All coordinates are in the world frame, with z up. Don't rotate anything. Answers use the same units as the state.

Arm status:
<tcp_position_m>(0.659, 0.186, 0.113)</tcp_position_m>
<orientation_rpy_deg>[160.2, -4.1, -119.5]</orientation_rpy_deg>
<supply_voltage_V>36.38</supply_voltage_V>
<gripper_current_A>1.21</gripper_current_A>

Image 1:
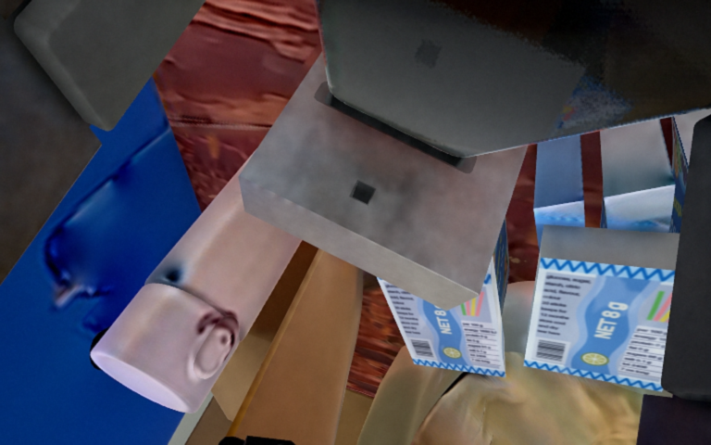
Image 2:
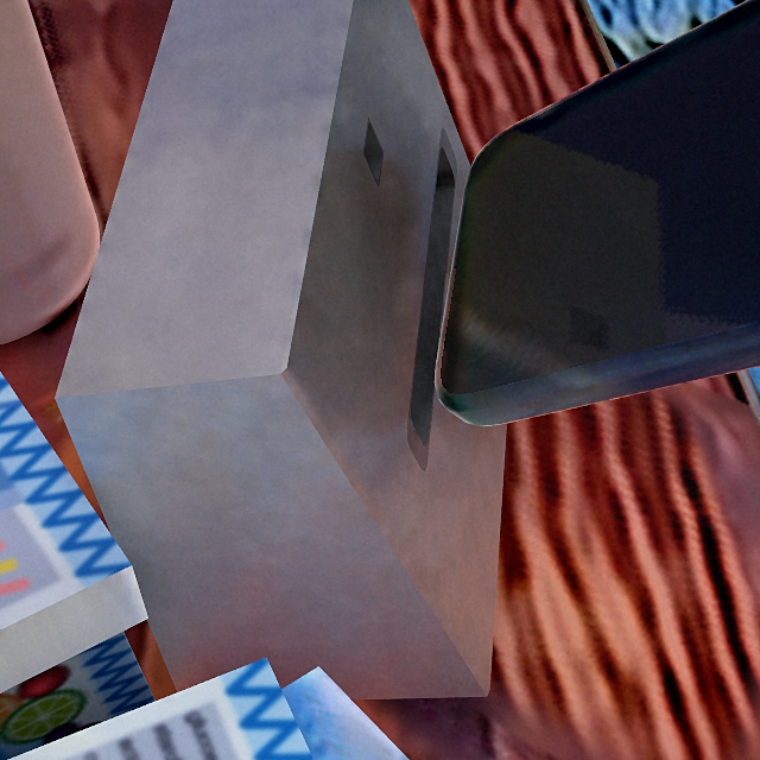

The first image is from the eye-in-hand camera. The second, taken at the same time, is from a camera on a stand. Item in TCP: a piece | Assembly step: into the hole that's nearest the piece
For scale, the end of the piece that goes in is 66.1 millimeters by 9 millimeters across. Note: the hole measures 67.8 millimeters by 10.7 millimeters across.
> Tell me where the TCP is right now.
(0.659, 0.186, 0.113)
